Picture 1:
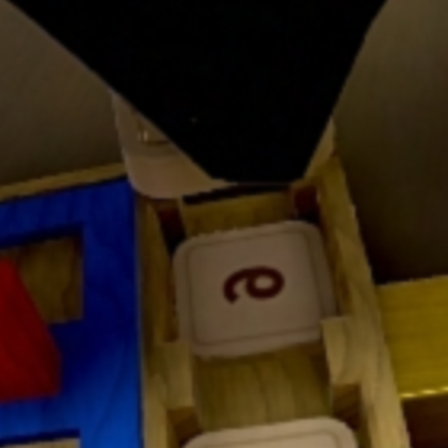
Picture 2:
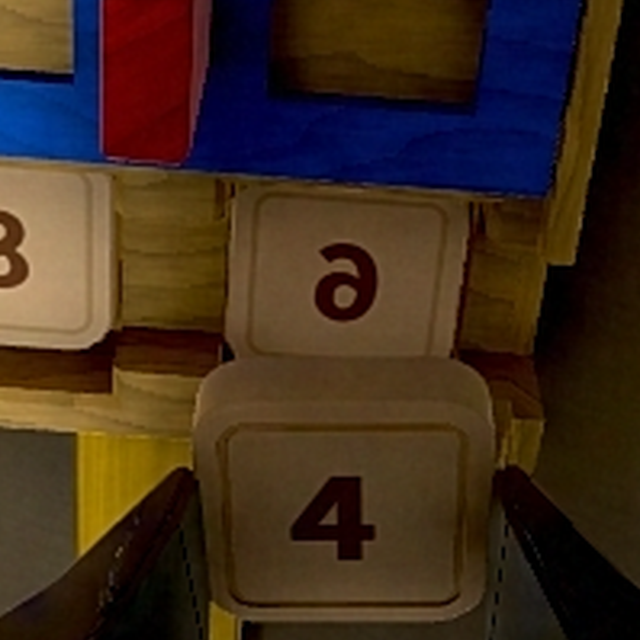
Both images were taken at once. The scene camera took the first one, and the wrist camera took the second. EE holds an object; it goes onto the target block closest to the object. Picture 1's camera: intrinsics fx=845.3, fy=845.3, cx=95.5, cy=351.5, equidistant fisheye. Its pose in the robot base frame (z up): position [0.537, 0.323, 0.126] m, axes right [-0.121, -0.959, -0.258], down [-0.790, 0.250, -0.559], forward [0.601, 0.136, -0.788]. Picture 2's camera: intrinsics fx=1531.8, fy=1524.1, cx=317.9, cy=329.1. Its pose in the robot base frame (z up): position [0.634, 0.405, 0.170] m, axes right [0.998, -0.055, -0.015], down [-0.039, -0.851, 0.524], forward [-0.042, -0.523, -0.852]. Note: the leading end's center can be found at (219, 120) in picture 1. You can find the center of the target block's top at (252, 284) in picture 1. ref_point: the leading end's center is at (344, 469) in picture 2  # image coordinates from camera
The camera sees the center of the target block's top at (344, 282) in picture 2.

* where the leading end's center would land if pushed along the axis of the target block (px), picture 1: (252, 285)
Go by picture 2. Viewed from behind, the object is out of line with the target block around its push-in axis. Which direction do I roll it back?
Clockwise
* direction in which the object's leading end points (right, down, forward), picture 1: [0.21, 0.57, 0.80]
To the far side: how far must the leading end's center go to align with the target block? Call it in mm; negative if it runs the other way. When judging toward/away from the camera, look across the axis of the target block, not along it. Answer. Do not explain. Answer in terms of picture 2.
0
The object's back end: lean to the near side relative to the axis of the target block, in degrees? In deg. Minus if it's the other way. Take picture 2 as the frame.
-3
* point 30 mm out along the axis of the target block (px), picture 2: (344, 426)
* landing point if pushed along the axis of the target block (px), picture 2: (344, 281)
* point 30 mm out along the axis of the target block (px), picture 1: (228, 158)
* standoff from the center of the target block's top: 38 mm
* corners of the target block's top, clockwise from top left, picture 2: (232, 167), (477, 185), (448, 387), (222, 372)
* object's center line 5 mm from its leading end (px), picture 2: (344, 502)
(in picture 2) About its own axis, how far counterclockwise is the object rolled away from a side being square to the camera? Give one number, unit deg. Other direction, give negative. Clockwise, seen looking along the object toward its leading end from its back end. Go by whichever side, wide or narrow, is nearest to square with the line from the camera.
1
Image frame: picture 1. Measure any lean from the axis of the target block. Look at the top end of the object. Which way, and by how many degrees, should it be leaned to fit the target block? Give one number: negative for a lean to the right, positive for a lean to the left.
+3°
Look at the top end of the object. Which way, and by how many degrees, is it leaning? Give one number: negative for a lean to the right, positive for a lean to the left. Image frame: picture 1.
-3°
